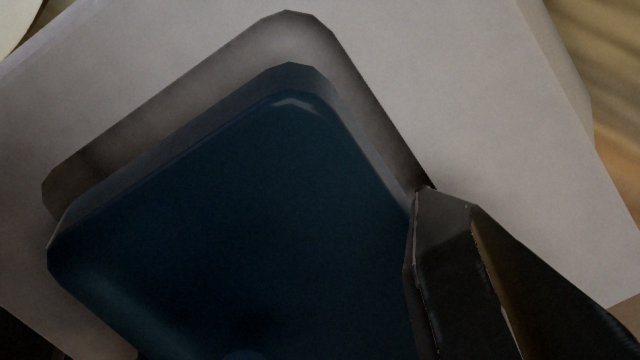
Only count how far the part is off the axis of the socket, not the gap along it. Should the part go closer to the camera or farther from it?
Closer

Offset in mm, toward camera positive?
-3 mm

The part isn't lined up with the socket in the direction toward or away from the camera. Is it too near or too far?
Too far
